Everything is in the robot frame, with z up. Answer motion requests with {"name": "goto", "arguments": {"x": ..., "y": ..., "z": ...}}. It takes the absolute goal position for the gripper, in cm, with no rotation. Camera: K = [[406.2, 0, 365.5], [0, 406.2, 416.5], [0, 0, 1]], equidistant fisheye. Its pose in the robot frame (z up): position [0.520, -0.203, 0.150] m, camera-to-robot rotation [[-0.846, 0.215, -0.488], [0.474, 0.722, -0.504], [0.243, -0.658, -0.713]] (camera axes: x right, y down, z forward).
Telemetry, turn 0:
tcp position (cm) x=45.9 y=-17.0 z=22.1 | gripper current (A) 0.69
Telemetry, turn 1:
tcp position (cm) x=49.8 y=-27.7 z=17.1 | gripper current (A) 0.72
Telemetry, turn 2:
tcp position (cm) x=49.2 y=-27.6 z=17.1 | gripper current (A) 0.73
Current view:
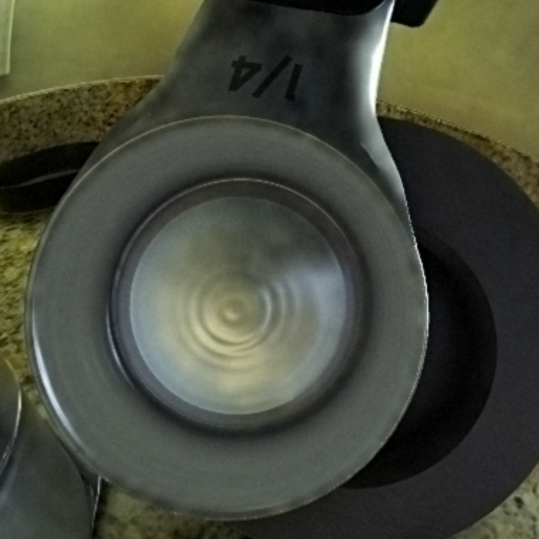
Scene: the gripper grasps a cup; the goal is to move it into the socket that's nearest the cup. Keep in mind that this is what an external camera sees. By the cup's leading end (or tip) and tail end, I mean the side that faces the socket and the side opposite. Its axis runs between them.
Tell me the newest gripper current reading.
0.73 A

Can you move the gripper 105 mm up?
{"name": "goto", "arguments": {"x": 49.2, "y": -27.6, "z": 27.6}}
